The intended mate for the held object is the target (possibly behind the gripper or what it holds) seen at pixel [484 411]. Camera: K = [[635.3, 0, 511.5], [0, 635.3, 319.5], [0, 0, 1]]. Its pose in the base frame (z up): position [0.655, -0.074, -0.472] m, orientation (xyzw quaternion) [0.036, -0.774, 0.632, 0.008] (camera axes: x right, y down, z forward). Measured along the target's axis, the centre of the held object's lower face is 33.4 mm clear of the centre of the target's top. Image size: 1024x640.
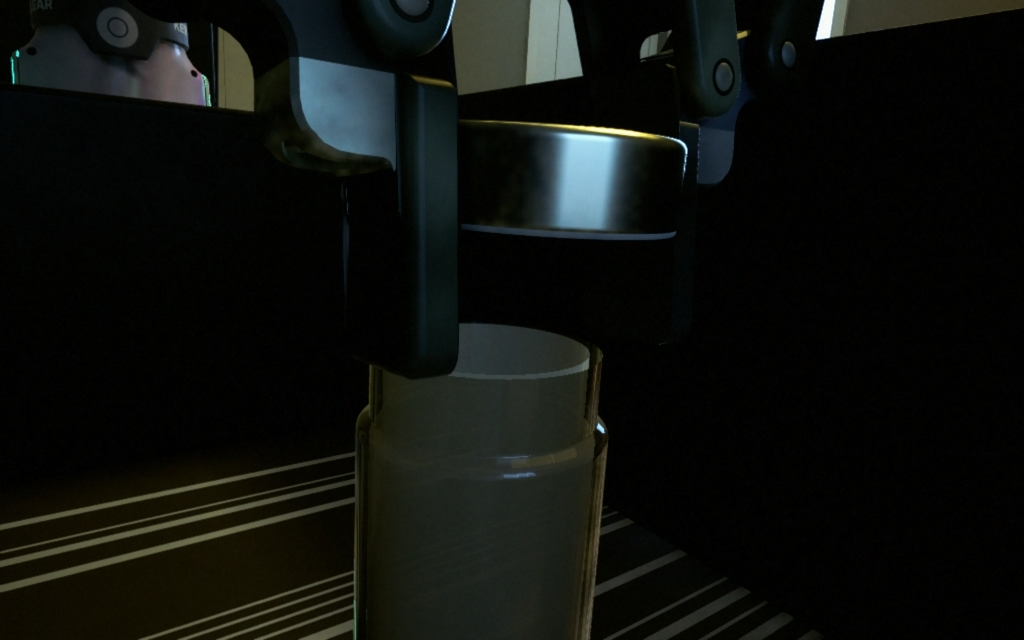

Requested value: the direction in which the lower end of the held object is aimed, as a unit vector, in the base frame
[0.01, -0.02, -1.00]
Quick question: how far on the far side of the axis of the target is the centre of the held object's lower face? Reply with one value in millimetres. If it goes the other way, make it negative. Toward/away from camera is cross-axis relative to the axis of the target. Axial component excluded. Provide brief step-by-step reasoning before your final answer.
Lower end at [533, 223], target at [484, 411]
Gap along the axis ≈ 33.4 mm
Pushed straight on, it lands at [521, 422]
Its miss has a component of 8.8 px toward the camera
Scale that way ≈ 2.03 px/mm
Offset = 8.8 / 2.03 = 4.3 mm
Final answer: -4.3
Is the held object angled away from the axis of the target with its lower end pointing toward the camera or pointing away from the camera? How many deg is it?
1° away
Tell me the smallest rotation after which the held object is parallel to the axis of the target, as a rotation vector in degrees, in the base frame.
[1, 1, 0]
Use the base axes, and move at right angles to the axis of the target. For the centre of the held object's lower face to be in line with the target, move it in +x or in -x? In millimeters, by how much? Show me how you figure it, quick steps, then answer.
Move right ≈ -6.5 mm, along [-1.00, -0.04, 0.00]
Move away from the camera ≈ 4.3 mm, along [0.04, -1.00, 0.00]
x: -6.5 × -1.0 + 4.3 × 0.04 = 6.7 mm
Final answer: 6.7 mm +x
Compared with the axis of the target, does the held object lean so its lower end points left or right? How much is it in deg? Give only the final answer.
0°
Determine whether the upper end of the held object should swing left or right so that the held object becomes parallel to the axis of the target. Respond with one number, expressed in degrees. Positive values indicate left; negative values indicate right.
0
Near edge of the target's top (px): [476, 462]
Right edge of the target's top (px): [605, 418]
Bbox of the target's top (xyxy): [359, 376, 605, 462]
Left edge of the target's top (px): [362, 404]
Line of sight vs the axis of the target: 70°
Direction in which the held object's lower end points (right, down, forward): [-0.07, 0.97, 0.22]
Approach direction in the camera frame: [-0.06, 0.98, 0.20]
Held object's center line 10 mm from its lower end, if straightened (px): [538, 159]
